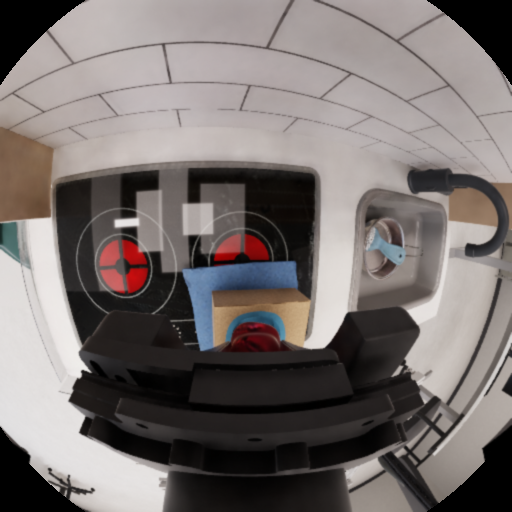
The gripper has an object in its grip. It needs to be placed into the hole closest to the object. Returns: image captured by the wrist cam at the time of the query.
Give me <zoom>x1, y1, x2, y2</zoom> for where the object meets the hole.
<zoom>200, 280, 300, 380</zoom>
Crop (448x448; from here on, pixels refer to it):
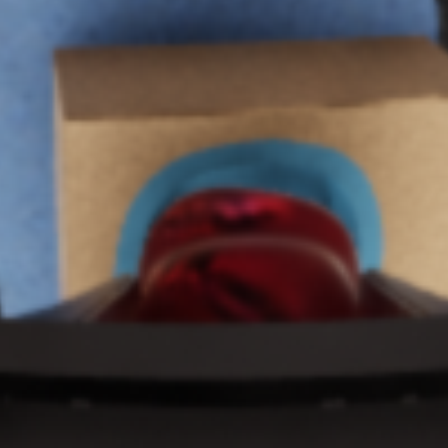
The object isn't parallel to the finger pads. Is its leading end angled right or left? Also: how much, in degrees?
0°
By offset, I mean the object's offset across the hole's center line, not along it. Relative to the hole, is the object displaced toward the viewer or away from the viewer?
Toward the viewer
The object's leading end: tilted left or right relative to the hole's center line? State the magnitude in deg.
Right, 15°
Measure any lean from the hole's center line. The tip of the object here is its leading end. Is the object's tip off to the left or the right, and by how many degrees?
The right, 15°
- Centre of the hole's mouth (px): (251, 261)
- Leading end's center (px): (245, 265)
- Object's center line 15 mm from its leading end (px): (246, 319)
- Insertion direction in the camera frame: [-0.24, -0.19, 0.95]
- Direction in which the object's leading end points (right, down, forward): [-0.01, -0.29, 0.96]
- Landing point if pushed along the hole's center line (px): (238, 249)
